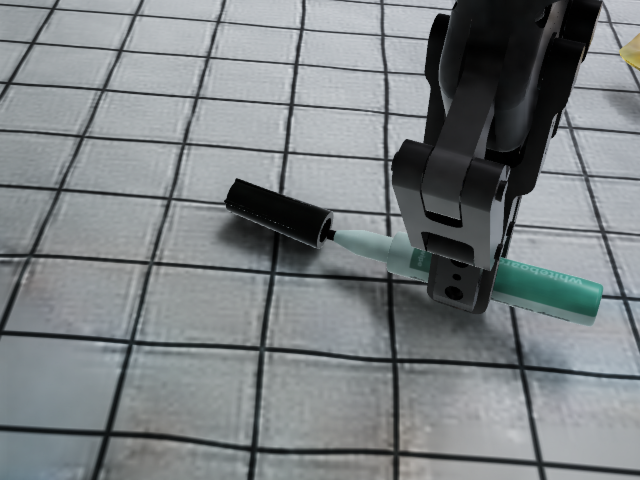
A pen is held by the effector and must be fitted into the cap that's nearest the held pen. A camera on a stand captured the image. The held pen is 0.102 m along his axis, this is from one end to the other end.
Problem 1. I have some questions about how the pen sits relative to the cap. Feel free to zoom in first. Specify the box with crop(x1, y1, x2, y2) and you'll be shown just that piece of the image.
crop(300, 200, 400, 300)
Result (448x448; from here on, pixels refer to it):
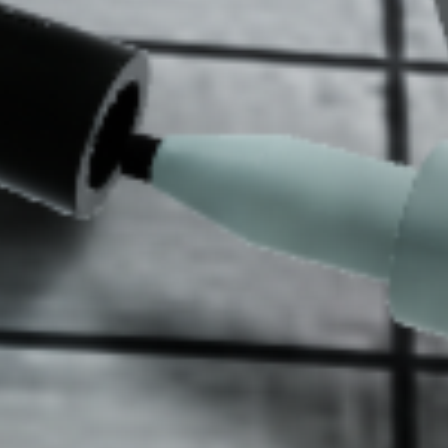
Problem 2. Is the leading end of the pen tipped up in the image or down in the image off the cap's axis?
down
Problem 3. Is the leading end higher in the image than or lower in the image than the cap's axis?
lower
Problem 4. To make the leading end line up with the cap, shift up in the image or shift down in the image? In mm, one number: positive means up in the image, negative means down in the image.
1
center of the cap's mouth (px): [113, 135]
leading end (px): [128, 153]
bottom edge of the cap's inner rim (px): [93, 190]
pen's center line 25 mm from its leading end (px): [397, 225]
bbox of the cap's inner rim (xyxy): [88, 81, 138, 189]
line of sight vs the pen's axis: 70°
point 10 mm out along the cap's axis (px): [217, 175]
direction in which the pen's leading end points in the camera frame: [-0.91, -0.25, 0.34]
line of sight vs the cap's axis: 75°
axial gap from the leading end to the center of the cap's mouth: 2 mm
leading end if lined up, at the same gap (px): [136, 144]
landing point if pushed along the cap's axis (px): [105, 144]
